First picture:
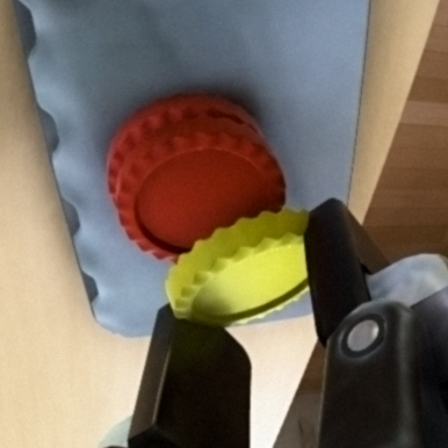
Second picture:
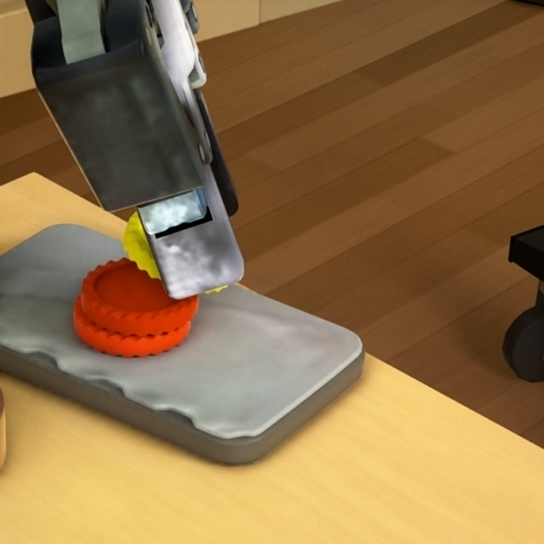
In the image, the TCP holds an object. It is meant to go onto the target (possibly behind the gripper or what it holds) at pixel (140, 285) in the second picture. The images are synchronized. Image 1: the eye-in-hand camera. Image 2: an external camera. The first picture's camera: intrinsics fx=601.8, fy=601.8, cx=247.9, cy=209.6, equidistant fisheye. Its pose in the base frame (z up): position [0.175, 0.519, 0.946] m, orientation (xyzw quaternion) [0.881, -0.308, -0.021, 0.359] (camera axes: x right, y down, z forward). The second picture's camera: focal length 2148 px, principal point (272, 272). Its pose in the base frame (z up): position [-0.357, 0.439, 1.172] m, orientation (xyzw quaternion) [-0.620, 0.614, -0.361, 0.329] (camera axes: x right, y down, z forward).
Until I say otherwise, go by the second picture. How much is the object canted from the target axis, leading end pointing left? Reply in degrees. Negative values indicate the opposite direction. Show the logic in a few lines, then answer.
Leading end at (176, 258)
10 mm back along its center line: (189, 228)
If it were straight, that would be at (177, 226)
The difference has a component of 12.4 px right
At about 3.72 px/mm, that's 12.4 / 3.72 = 3.3 mm
Its rear end leans asin(3.3 / 10) = 19° that way, so its leading end points left
So: 19

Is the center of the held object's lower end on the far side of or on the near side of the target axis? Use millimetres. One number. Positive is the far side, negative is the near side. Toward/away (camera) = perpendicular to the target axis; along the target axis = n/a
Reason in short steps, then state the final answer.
The second picture: leading end at (176, 258), target at (140, 285)
The first picture: leading end at (247, 260), target at (203, 206)
Let g be the gap along the axis, d the offset away from the second picture's camera, and s the offset to the right in the second picture
s ≈ 9.8 mm
In the second picture it looks 7.6 mm out along the axis: 0.85 g + 0.53 d - 0.01 s = 7.6
In the first picture it looks 6.0 mm across the axis (right is positive): 0.87 d + 0.5 s = 6.0
Solving: g = 8.3 mm, d = 1.3 mm
So: 1.3
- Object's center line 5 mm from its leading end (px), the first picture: (257, 282)
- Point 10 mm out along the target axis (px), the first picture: (210, 243)
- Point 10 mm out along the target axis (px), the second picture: (140, 254)
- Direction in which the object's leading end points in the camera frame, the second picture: [-0.37, 0.80, 0.48]
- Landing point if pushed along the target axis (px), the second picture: (176, 284)
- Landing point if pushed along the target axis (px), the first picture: (239, 230)
